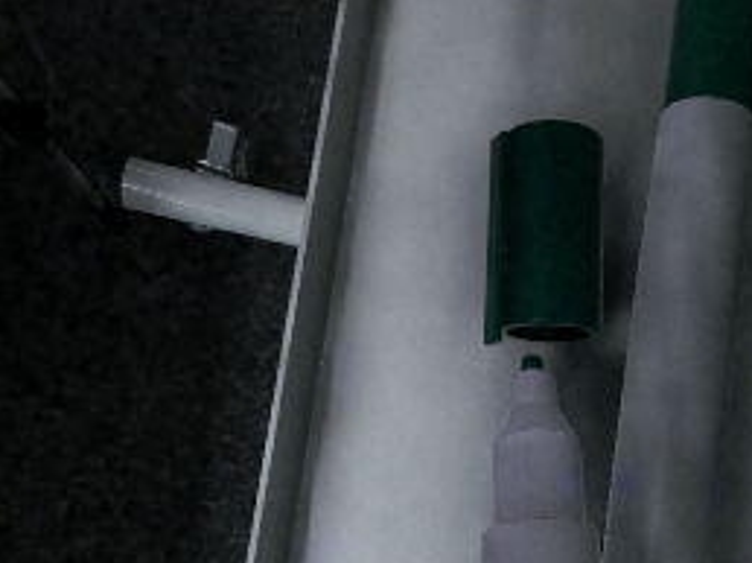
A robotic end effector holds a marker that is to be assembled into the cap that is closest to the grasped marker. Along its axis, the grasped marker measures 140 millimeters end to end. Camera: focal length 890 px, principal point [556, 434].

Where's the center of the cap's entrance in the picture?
[548, 333]

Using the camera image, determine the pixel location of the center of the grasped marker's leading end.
[531, 356]

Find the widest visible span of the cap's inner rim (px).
83 px

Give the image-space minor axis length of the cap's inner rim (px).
16 px

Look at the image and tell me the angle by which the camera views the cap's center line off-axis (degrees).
79°

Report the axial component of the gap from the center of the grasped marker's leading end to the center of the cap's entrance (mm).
4.7 mm

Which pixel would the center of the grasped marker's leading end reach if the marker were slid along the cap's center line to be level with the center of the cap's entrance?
[532, 327]

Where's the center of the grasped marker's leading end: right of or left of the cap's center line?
Left

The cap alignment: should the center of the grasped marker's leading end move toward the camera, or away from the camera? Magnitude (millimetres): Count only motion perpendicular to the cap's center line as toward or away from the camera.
Unclear from this view: somewhere between 0.0 mm and 11.0 mm away. I'd look again from closer, or from another side.

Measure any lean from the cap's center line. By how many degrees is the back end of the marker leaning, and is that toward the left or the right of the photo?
4°, toward the right.

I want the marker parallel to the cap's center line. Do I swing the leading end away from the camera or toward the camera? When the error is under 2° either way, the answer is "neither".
Toward

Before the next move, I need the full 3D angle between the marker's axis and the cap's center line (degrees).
19°
